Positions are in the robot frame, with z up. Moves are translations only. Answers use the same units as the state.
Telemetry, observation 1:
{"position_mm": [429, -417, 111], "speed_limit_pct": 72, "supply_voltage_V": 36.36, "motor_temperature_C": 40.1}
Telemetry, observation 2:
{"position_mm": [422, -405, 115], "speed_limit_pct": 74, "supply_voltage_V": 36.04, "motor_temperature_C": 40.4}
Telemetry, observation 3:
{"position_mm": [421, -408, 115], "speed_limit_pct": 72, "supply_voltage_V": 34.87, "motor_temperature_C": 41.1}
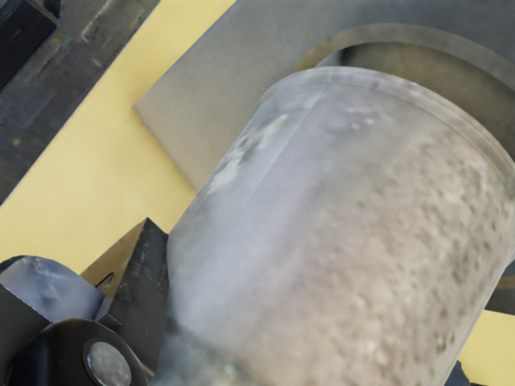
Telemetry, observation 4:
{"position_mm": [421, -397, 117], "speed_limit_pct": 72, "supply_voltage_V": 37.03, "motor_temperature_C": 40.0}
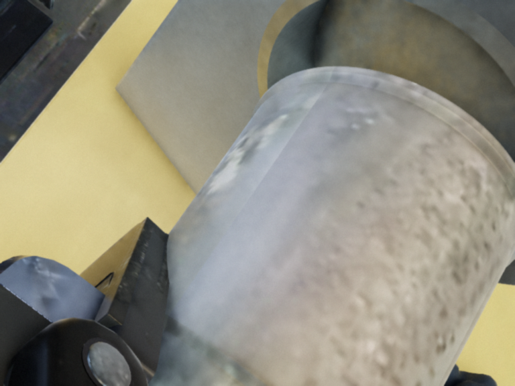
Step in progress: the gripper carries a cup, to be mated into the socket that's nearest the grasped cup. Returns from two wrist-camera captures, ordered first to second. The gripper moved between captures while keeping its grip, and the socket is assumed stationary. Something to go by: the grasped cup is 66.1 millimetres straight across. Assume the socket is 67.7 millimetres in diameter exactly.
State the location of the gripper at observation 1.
[429, -417, 111]
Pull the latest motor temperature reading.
40.0 C
